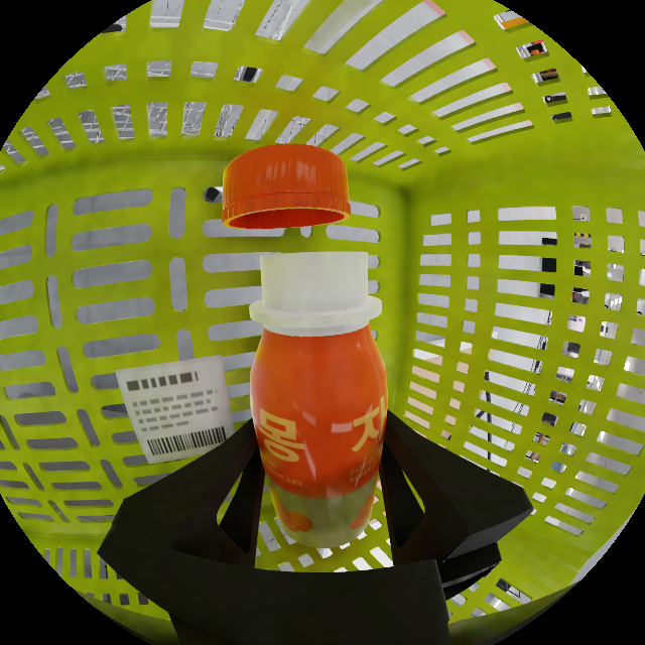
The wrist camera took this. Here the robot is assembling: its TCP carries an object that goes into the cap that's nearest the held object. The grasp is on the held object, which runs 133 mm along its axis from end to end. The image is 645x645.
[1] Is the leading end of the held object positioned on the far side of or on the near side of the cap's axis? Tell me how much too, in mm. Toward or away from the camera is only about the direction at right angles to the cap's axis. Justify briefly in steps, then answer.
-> Leading end at [313, 253], cap at [286, 220]
Gap along the axis ≈ 10.9 mm
Pushed straight in, it lands at [312, 219]
Its miss has a component of 1.0 px to the far side
Scale that way ≈ 0.49 px/mm
Offset = 1.0 / 0.49 = 2.0 mm
Answer: 2.0 mm to the far side
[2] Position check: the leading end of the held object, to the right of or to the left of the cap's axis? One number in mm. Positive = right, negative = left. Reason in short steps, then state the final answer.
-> Leading end at [313, 253], cap at [286, 220]
Gap along the axis ≈ 10.9 mm
Pushed straight in, it lands at [312, 219]
Its miss has a component of 25.6 px right
Scale that way ≈ 3.2 px/mm
Offset = 25.6 / 3.2 = 8.0 mm
Answer: +8.0
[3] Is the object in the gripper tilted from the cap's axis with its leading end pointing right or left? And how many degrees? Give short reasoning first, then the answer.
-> Leading end at [313, 253]
50 mm back along its center line: [318, 393]
If it were straight, that would be at [321, 393]
The difference has a component of 2.2 px left
At about 2.7 px/mm, that's 2.2 / 2.7 = 0.8 mm
Its tail end leans asin(0.8 / 50) = 1° that way, so its leading end points right
Answer: 1° right
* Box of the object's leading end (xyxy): [260, 251, 367, 256]
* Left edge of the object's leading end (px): [260, 256]
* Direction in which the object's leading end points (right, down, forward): [-0.03, -0.97, -0.25]
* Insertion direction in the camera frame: [-0.04, -0.97, -0.25]
